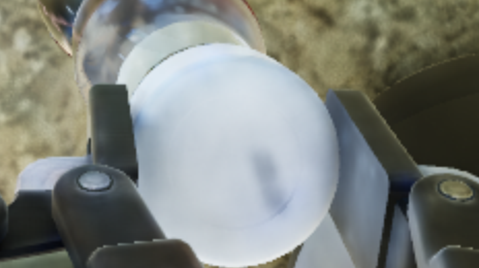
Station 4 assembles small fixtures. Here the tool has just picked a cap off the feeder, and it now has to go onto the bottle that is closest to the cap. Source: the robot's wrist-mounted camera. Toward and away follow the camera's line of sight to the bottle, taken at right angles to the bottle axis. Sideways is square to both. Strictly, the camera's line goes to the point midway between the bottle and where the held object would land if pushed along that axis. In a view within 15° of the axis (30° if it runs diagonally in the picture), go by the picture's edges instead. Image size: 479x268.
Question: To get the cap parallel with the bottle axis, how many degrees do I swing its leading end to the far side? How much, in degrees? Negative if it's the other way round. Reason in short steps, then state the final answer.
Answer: If it were straight, the cap would be seen about 29° from end-on
It's seen about 13° from end-on
Its rear end leans 29 - 13 = 16° to the near side, so its leading end points to the far side
Answer: -16

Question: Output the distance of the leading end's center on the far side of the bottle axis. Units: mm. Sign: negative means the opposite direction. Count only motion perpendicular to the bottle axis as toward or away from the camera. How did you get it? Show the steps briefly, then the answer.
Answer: Leading end at (219, 143), bottle at (205, 120)
Gap along the axis ≈ 10.7 mm
Pushed straight on, it lands at (207, 122)
Its miss has a component of 2.4 px to the far side
Scale that way ≈ 4.16 px/mm
Offset = 2.4 / 4.16 = 0.6 mm
Answer: +0.6

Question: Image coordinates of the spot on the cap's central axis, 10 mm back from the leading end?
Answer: (227, 152)

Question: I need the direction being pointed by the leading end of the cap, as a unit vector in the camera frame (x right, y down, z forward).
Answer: [0.00, 0.01, 1.00]

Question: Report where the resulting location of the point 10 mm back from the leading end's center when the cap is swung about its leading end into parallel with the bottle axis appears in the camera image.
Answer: (233, 165)

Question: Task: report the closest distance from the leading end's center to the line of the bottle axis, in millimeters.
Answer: 0.6 mm

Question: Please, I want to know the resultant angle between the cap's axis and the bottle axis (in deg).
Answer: 17 deg
